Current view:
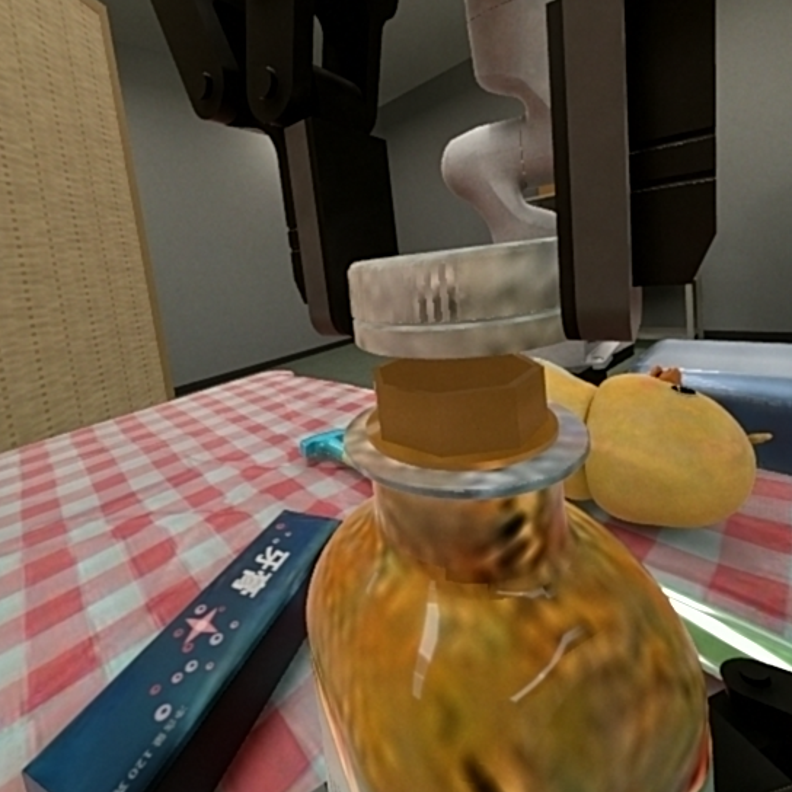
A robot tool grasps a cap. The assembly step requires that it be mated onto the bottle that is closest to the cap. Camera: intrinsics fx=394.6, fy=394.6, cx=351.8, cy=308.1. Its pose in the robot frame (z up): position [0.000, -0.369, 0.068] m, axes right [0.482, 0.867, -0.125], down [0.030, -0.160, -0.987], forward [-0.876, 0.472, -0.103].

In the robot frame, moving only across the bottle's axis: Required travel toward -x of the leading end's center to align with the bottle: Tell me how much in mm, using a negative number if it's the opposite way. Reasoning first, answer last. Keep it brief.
Move to the right ≈ -2.6 mm, along [0.68, 0.74, 0.00]
Move further from the camera ≈ 4.5 mm, along [-0.74, 0.68, 0.00]
x: -2.6 × 0.68 + 4.5 × -0.74 = -5.1 mm
Final answer: 5.1
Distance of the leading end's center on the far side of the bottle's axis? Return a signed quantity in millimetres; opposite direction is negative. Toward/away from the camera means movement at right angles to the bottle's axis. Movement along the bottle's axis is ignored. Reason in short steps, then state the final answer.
Leading end at (462, 330), bottle at (450, 366)
Gap along the axis ≈ 7.2 mm
Pushed straight on, it lands at (466, 372)
Its miss has a component of 7.2 px nearer to the camera
Scale that way ≈ 1.61 px/mm
Offset = 7.2 / 1.61 = 4.5 mm
Final answer: -4.5
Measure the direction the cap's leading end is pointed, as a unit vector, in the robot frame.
[-0.01, 0.00, -1.00]
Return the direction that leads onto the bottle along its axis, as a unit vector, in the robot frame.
[0.00, 0.00, -1.00]
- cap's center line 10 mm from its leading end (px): (456, 271)
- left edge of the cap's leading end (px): (358, 338)
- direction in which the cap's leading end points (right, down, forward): [0.12, 0.99, 0.11]
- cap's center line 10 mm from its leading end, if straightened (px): (456, 271)
